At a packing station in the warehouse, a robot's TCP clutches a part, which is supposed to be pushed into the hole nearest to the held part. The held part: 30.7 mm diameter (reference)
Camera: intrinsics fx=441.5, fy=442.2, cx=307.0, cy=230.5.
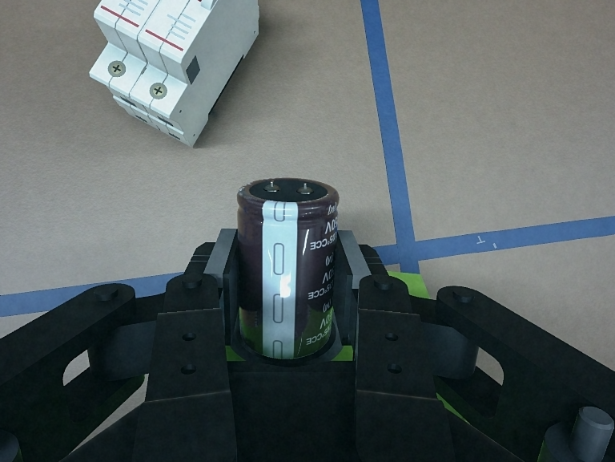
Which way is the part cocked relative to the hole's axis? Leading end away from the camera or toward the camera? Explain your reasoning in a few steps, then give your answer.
Leading end at (285, 332)
50 mm back along its center line: (288, 191)
If it were straight, that would be at (298, 195)
The difference has a component of 4.6 px away from the camera
At about 1.23 px/mm, that's 4.6 / 1.23 = 3.7 mm
Its tail end leans asin(3.7 / 50) = 4° that way, so its leading end points toward the camera
So: Toward

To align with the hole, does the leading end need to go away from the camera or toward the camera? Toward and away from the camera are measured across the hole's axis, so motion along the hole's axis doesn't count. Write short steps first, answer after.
Leading end at (285, 332), hole at (285, 327)
Gap along the axis ≈ 1.7 mm
Pushed straight in, it lands at (285, 336)
Its miss has a component of 8.7 px toward the camera
Scale that way ≈ 1.85 px/mm
Offset = 8.7 / 1.85 = 4.7 mm
So: Away

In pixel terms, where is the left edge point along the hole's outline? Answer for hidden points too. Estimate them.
(235, 323)

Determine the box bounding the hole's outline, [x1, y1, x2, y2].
[234, 298, 336, 363]

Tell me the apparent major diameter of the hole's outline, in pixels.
101 px

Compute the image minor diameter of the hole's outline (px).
65 px

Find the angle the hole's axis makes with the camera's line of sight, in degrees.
52°
